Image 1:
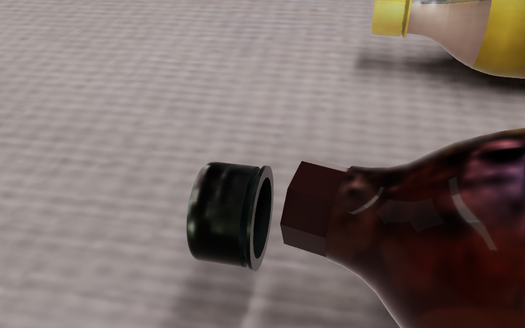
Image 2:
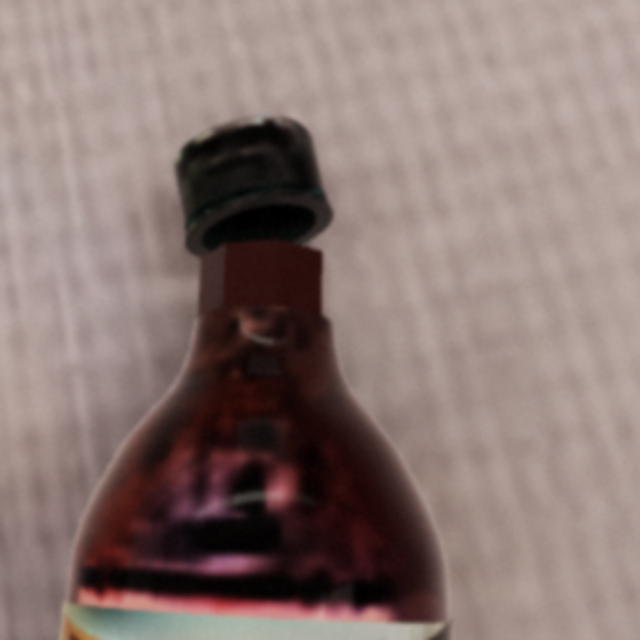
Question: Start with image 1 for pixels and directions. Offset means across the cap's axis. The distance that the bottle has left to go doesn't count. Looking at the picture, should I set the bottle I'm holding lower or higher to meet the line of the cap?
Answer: lower

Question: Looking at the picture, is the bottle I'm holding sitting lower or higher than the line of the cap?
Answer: higher

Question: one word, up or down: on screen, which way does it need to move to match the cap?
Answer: down

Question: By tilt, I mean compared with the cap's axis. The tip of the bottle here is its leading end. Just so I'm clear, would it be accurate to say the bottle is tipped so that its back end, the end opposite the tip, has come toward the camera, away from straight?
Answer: Yes

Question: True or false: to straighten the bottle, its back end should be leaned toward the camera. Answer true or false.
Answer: false

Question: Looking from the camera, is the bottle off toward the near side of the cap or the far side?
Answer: Near side

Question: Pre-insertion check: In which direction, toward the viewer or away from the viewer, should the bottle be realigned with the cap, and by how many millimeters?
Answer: Away from the viewer, 7 mm

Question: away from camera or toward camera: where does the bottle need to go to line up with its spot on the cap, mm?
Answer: away from camera, 7 mm

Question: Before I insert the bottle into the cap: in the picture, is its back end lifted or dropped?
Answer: Dropped

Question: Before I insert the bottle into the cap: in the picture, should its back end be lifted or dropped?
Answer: Lifted

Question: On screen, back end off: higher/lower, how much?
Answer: Lower, 8°
